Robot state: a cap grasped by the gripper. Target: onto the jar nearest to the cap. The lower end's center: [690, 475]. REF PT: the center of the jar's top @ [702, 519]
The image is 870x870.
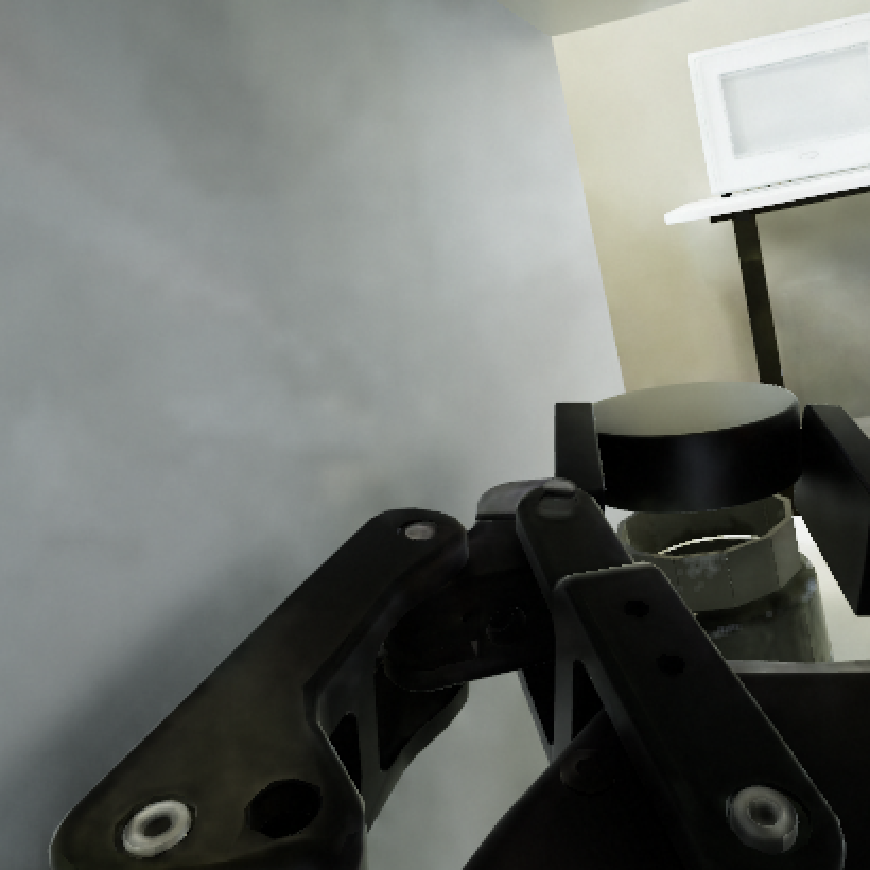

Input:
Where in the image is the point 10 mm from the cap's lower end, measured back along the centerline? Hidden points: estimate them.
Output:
[685, 427]

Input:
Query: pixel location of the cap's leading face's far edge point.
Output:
[684, 444]

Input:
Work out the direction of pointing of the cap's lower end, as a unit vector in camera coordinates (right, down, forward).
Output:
[0.13, 0.98, 0.14]

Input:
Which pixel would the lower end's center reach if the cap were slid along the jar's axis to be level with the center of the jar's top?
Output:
[702, 537]

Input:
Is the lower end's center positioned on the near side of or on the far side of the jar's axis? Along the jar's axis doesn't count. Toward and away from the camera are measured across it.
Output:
Near side

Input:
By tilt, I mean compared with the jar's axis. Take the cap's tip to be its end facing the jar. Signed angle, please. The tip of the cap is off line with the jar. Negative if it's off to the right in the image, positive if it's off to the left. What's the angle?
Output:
4°

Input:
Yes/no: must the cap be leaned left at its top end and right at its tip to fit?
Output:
yes
